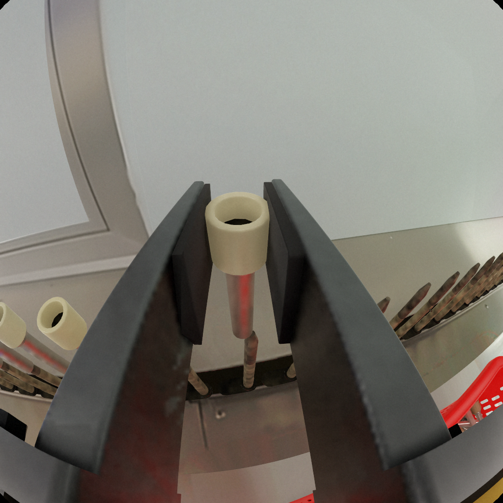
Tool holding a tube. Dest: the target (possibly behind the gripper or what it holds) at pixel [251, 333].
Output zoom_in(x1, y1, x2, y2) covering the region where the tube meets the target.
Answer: zoom_in(210, 280, 310, 380)
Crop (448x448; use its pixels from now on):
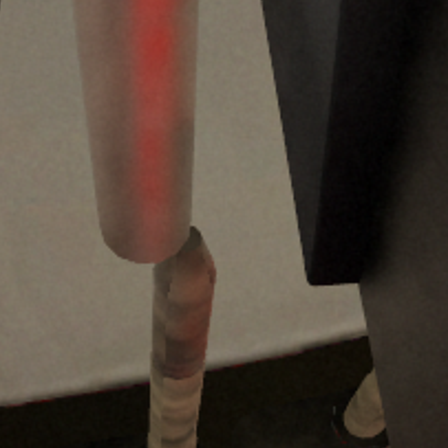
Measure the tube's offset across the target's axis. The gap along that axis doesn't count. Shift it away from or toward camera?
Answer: Toward
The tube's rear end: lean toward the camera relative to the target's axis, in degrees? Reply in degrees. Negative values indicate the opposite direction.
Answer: -1
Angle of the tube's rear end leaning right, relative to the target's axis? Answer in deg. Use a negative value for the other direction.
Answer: -1
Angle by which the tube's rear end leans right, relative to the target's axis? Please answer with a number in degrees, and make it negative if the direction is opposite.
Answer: -1
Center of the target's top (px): (187, 238)
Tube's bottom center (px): (145, 223)
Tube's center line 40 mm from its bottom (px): (138, 55)
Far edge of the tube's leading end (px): (147, 183)
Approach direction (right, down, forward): [-0.03, 0.69, 0.73]
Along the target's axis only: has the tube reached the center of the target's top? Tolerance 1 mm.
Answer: Yes
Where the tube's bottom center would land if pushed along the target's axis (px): (145, 225)
